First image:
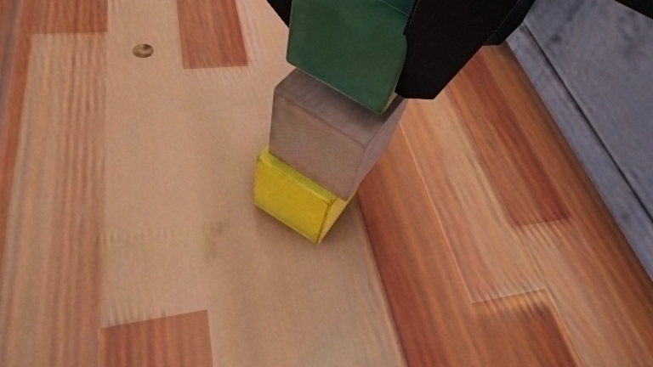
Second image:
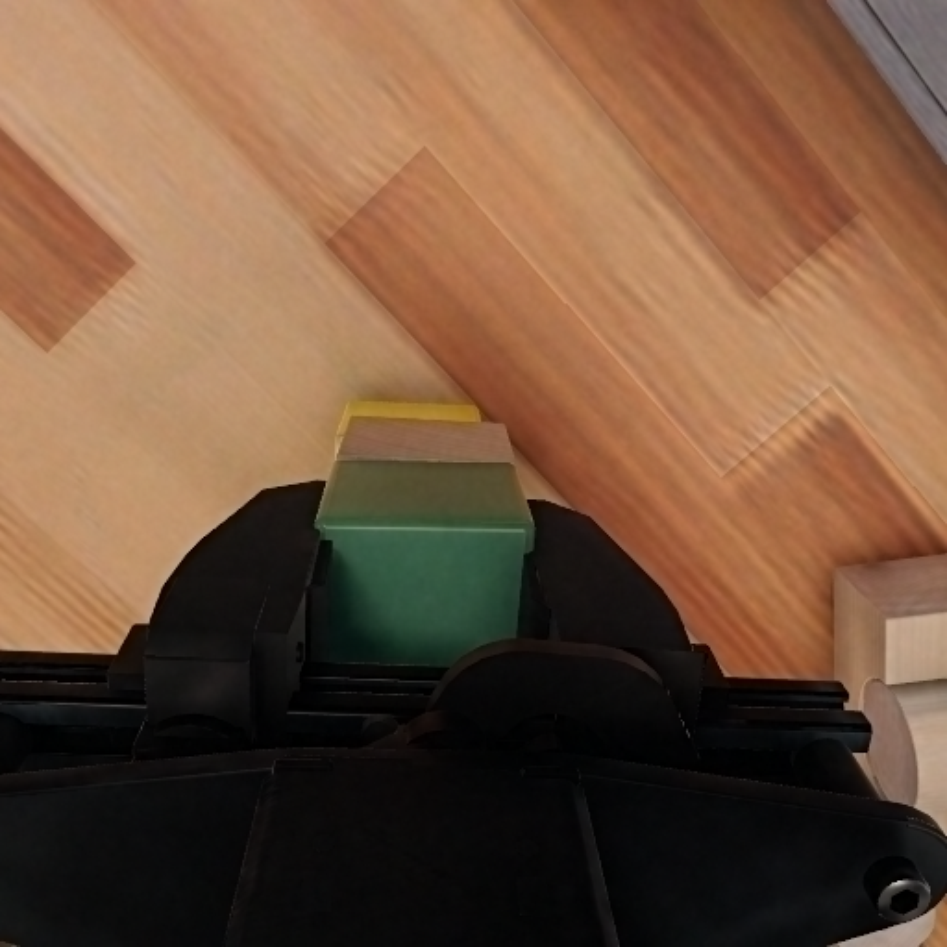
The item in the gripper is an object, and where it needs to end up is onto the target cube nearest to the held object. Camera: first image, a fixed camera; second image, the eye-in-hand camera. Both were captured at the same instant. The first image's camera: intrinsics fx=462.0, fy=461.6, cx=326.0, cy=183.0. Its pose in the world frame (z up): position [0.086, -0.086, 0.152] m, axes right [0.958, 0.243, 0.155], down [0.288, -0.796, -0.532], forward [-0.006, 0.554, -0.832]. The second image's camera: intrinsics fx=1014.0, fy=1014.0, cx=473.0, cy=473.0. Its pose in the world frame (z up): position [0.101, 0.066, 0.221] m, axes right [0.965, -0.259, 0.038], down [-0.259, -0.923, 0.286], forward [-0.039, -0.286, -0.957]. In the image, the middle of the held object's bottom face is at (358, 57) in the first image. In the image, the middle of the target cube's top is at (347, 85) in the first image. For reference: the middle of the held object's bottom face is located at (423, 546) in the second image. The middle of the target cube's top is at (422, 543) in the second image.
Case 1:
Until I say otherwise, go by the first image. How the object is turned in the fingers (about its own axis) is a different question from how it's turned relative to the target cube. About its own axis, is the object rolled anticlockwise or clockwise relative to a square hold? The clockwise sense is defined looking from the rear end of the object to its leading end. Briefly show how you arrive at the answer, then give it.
Across its leading end, its midline runs from (313, 32) to (406, 83)
Square in the fingers, that would run from (314, 31) to (405, 84)
So it's rolled about 2° anticlockwise
=> Anticlockwise

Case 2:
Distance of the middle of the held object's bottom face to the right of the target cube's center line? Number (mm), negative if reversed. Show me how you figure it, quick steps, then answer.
Leading end at (358, 57), target cube at (347, 85)
Gap along the axis ≈ 8.2 mm
Pushed straight on, it lands at (352, 80)
Its miss has a component of 3.2 px to the right
Scale that way ≈ 3.6 px/mm
Offset = 3.2 / 3.6 = 0.9 mm
=> 0.9

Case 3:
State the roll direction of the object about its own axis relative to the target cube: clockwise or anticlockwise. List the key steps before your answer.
Across its leading end, its midline runs from (313, 32) to (406, 83)
Matched to the target cube, that would run from (314, 32) to (405, 84)
So it's rolled about 2° anticlockwise
=> Anticlockwise

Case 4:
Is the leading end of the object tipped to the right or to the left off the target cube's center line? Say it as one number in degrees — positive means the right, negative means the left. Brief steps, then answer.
Leading end at (358, 57)
10 mm back along its center line: (367, 27)
If it were straight, that would be at (367, 27)
The difference has a component of 0.3 px to the right
At about 4.06 px/mm, that's 0.3 / 4.06 = 0.1 mm
Its rear end leans asin(0.1 / 10) = 1° that way, so its leading end points to the left
=> -1

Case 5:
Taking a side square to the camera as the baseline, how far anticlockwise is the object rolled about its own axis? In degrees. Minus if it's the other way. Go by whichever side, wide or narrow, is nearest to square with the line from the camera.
-18

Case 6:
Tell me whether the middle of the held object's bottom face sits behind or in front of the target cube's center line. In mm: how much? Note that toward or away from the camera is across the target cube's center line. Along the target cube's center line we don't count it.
Behind, 2.3 mm
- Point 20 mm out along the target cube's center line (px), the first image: (363, 26)
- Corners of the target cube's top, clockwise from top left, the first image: (272, 87), (330, 33), (417, 82), (367, 145)
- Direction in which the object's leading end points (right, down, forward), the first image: [-0.16, 0.52, 0.84]
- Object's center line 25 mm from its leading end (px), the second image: (423, 613)
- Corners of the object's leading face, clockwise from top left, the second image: (331, 457), (517, 460), (509, 630), (333, 629)
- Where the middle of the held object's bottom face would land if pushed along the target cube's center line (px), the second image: (423, 529)
